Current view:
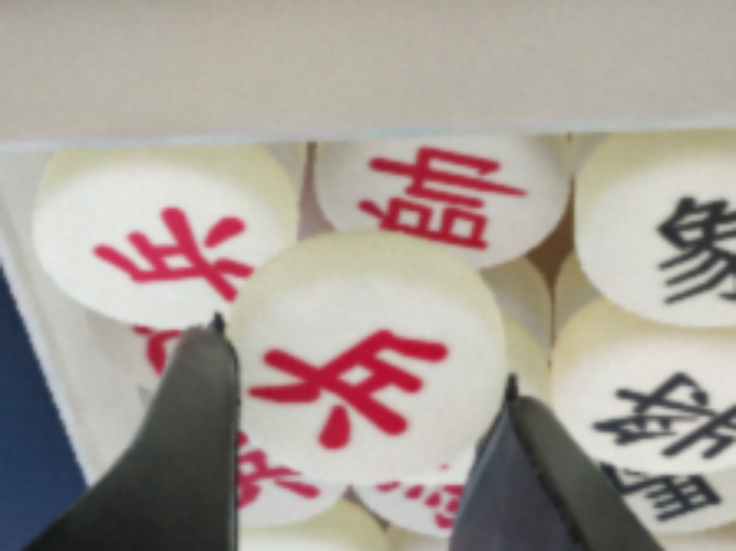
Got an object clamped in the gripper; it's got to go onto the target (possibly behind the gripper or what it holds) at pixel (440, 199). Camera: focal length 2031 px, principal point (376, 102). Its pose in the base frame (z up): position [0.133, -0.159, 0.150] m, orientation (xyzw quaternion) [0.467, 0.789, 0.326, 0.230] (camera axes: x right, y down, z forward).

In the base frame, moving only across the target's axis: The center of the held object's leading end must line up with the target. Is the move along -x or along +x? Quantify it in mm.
-x, 1.0 mm
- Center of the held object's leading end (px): (364, 326)
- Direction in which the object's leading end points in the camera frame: [-0.01, -0.58, 0.81]
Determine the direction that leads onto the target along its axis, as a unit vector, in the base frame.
[0.00, 0.00, -1.00]
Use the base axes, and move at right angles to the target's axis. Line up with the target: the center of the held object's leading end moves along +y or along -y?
+y
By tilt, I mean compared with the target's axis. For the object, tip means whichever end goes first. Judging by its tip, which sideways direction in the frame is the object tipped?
Left
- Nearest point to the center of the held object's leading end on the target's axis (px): (433, 344)
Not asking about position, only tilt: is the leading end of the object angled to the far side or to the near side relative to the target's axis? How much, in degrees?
Far side, 11 degrees
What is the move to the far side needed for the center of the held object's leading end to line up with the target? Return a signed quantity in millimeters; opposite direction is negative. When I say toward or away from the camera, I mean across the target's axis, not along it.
2.1
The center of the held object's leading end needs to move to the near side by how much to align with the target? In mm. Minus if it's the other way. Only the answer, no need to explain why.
-2.1
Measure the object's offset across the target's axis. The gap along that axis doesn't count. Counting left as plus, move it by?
-6.8 mm
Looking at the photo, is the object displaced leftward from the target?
Yes
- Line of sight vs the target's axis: 50 degrees
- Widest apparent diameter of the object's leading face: 274 px
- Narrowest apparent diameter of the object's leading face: 203 px
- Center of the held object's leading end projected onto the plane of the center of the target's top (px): (375, 182)
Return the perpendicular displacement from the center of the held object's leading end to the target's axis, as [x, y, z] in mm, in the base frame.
[-1.0, 7.1, 0.0]
